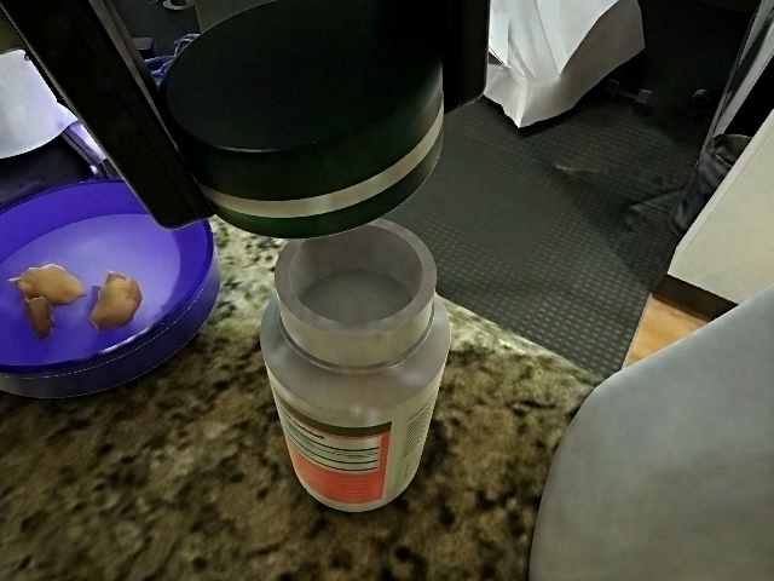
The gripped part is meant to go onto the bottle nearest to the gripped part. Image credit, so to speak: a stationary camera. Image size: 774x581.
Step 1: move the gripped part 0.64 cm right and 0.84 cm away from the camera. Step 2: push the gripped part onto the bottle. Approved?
Not yet. Swing the gripped part's tail end 10° right and 6° away from the camera, pivoting on its lower end. Then make that move, and push it straight on.

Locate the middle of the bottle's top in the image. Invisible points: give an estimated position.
[356, 269]

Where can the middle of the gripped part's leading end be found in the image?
[318, 143]

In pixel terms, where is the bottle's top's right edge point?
[436, 266]

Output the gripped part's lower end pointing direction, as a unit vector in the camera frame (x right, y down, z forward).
[0.12, 0.55, 0.83]

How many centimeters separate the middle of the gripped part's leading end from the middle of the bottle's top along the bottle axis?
3.90 cm

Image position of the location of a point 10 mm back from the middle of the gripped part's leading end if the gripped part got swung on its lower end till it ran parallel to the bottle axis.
[313, 82]

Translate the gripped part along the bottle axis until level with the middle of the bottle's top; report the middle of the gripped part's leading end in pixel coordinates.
[329, 298]
